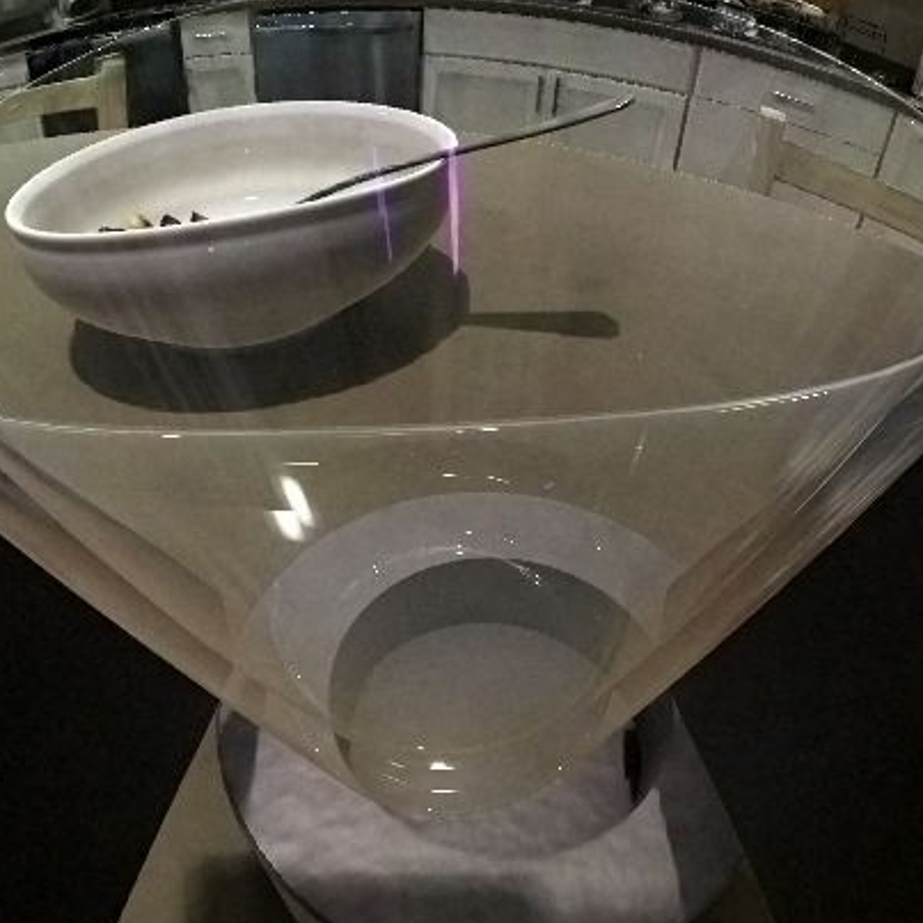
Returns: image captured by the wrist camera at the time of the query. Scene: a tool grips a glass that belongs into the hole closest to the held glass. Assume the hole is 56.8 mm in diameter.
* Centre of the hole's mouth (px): (505, 688)
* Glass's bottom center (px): (447, 657)
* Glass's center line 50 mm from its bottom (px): (435, 409)
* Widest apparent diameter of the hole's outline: 348 px
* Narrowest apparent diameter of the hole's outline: 296 px
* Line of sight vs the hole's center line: 33°
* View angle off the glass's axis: 27°
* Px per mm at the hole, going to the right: 6.2
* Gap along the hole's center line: 9.0 mm
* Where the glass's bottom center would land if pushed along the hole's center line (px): (444, 688)

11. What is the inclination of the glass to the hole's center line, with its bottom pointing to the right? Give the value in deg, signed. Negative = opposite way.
3

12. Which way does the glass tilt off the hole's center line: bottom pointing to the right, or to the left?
Right

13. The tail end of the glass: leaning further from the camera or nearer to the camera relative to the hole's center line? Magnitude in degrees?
Nearer, 8°

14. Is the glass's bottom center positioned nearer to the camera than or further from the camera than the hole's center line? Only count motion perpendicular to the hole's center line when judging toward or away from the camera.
Nearer
